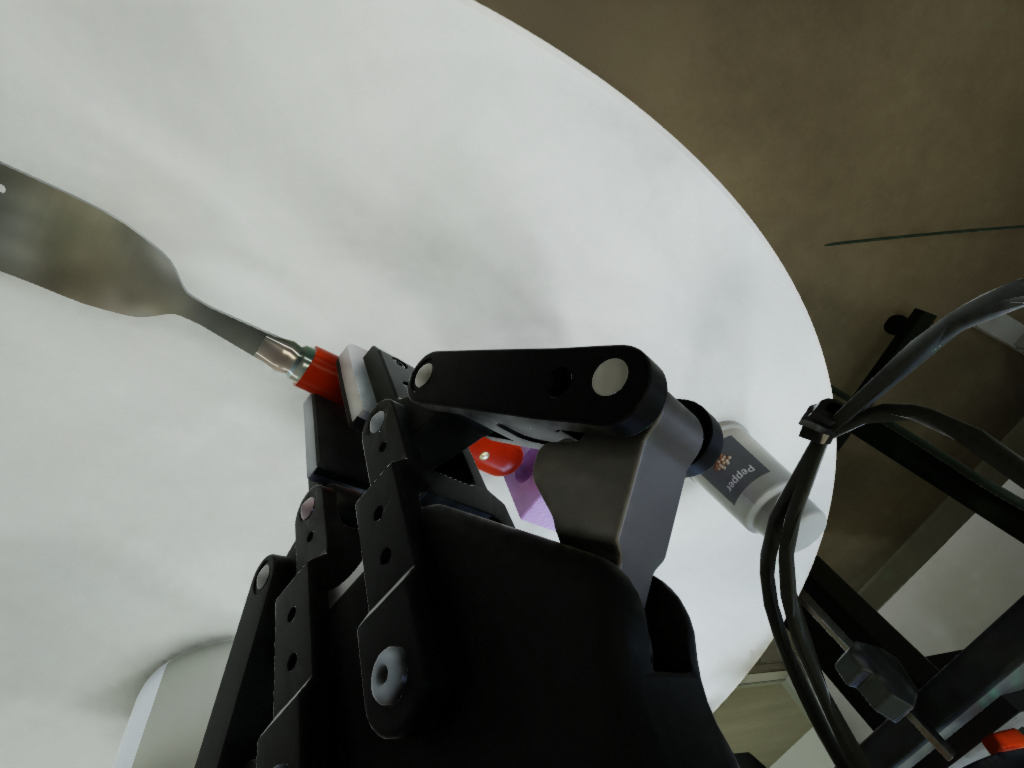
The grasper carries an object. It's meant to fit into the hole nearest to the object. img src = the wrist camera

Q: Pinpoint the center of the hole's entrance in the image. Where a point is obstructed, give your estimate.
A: [530, 462]
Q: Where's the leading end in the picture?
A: [517, 464]
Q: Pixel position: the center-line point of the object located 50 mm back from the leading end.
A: [417, 418]
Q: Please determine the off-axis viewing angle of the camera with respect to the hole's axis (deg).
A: 53°
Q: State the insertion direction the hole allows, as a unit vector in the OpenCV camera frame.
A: [0.76, 0.41, 0.51]
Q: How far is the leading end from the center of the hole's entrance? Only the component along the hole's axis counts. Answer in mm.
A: 2.4 mm
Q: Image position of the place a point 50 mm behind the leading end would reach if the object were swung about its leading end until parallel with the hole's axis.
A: [412, 419]
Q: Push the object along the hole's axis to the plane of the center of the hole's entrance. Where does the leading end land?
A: [522, 466]
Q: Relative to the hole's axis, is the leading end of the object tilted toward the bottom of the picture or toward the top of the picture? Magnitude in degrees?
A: down, 1°
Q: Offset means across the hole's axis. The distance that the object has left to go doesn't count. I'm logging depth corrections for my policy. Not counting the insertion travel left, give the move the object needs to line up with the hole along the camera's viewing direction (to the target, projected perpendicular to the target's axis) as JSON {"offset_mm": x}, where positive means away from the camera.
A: {"offset_mm": -4.4}
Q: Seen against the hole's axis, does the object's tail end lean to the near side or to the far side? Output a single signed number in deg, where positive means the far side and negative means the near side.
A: -4
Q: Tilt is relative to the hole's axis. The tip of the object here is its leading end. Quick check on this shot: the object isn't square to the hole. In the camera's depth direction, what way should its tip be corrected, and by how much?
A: Toward the camera, 4°
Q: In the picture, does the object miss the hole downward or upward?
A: It misses downward in the picture.
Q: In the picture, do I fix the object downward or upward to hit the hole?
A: Fix it upward in the picture.
